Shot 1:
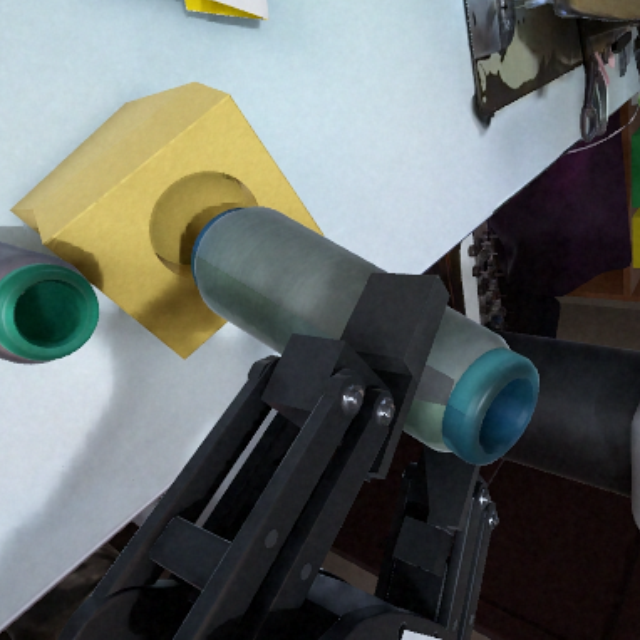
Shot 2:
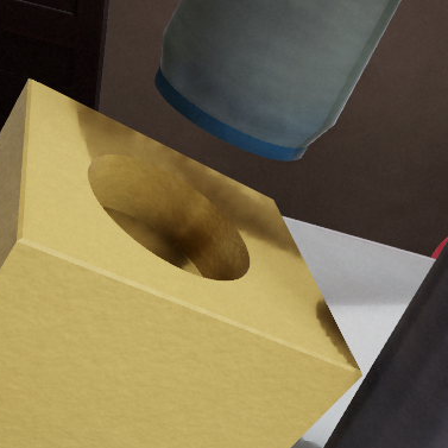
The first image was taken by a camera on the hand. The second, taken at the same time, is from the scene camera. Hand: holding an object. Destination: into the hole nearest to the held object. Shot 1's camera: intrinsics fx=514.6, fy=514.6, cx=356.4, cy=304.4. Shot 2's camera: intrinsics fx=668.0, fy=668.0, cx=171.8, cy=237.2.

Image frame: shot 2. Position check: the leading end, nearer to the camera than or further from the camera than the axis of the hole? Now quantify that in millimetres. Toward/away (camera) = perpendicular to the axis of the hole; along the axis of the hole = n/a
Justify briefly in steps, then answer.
Shot 2: leading end at [230, 113], hole at [171, 213]
Shot 1: leading end at [240, 258], hole at [208, 228]
Let g be the gap along the axis, d the offset away from shot 2's camera, and s the offset to the right in shot 2
s ≈ -2.0 mm
In shot 2 it looks 23.9 mm out along the axis: 0.92 g + 0.4 d = 23.9
In shot 1 it looks 14.2 mm out along the axis: 0.44 g + 0.78 d - 0.44 s = 14.2
Solving: g = 24.6 mm, d = 3.2 mm
Answer: further, 3.2 mm

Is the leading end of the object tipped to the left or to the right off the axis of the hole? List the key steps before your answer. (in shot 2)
Leading end at [230, 113]
20 mm back along its center line: [278, 23]
If it were straight, that would be at [288, 29]
The difference has a component of 11.6 px to the left
At about 5.18 px/mm, that's 11.6 / 5.18 = 2.2 mm
Its tail end leans asin(2.2 / 20) = 6° that way, so its leading end points to the right
Answer: right

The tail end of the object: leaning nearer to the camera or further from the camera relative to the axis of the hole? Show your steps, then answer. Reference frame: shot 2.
If it were straight, the object would be seen about 76° from end-on
It's seen about 73° from end-on
Its tail end leans 76 - 73 = 3° nearer to the camera, so its leading end points further from the camera
Answer: nearer

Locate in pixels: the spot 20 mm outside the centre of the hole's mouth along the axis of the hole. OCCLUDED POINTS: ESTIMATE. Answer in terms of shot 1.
[228, 247]

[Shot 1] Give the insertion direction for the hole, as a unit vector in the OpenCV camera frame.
[-0.54, -0.43, 0.73]

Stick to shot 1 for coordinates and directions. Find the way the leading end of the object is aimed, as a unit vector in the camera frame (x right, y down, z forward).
[-0.62, -0.34, 0.70]

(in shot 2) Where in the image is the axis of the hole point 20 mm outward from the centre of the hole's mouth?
[223, 140]

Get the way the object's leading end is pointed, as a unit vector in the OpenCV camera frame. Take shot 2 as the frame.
[-0.42, 0.77, 0.47]

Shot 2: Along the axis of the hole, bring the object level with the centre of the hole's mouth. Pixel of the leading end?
[167, 204]

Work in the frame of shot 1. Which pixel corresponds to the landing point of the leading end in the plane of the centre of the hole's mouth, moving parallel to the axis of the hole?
[215, 234]
